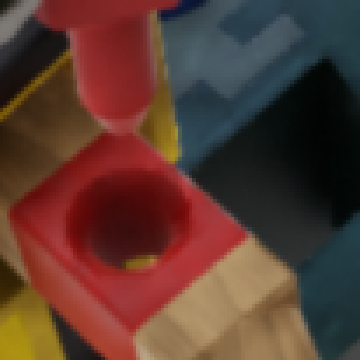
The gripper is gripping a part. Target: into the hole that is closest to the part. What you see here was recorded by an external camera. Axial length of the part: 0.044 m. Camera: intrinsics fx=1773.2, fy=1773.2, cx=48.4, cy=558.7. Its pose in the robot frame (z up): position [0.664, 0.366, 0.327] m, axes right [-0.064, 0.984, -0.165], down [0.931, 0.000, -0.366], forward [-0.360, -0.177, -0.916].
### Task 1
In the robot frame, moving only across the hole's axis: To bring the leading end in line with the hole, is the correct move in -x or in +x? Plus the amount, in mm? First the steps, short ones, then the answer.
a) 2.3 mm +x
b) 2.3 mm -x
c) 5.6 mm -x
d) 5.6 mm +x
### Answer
Move right ≈ -1.6 mm, along [-0.23, 0.97, 0.00]
Move away from the camera ≈ 2.7 mm, along [-0.97, -0.23, 0.00]
x: -1.6 × -0.23 + 2.7 × -0.97 = -2.3 mm
Answer: b

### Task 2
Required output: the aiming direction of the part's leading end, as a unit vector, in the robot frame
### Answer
[0.05, -0.04, -1.00]

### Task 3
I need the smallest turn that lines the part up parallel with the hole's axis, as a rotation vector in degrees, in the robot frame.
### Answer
[2, 3, 0]

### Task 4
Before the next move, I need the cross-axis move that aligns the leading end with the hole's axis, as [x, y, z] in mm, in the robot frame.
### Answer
[-2.2, -2.2, 0.0]

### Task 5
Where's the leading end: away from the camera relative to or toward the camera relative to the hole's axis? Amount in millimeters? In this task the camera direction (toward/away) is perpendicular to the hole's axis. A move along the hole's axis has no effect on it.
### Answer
Toward, 2.7 mm

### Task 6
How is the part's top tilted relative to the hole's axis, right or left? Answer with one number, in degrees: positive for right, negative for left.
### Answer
3

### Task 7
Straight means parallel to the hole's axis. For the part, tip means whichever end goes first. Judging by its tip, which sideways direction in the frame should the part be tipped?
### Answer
Right
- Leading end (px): (123, 122)
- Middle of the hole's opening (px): (127, 221)
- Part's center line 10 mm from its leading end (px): (113, 48)
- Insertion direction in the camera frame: [0.16, 0.37, 0.92]
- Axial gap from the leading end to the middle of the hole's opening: 19.9 mm
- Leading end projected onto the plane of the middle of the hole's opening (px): (148, 240)
